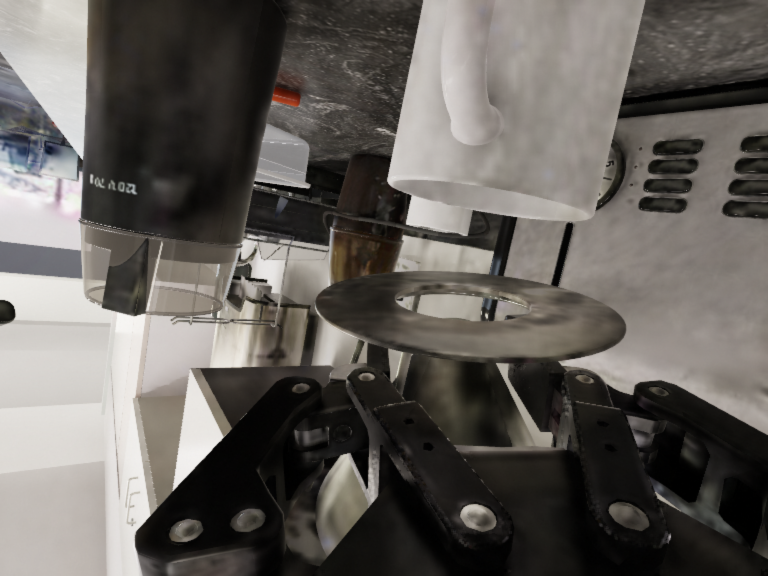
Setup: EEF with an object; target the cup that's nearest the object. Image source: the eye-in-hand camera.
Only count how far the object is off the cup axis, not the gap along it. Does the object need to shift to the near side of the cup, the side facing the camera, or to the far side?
far

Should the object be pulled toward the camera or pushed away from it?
pushed

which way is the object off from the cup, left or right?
left

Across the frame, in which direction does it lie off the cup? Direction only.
left

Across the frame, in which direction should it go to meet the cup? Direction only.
right

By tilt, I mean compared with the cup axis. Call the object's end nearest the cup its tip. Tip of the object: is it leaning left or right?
Left.

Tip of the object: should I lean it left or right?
Right.

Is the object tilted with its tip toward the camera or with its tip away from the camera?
It's tilted 8.7° with its tip toward the camera.

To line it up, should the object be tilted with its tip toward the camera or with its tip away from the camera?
Tilt it 8.7° with its tip away from the camera.

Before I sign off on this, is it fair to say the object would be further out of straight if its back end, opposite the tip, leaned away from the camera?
Yes
